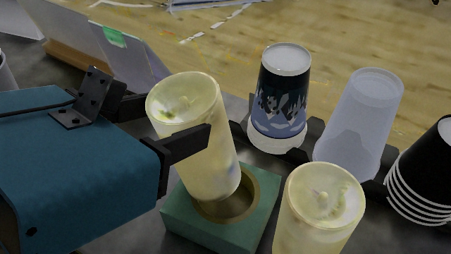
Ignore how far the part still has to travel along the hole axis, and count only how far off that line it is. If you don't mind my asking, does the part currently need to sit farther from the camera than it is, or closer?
closer
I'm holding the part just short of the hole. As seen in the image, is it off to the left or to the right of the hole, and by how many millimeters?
To the left, 14.2 mm
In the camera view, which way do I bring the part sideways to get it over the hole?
To the right
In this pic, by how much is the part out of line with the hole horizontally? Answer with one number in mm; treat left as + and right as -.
+14.2 mm
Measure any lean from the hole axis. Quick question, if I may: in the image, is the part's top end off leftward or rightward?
It is off 9° leftward.
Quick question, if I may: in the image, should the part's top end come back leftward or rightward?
It should come back 9° rightward.
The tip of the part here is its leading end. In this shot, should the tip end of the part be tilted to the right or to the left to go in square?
It should be tilted to the left.
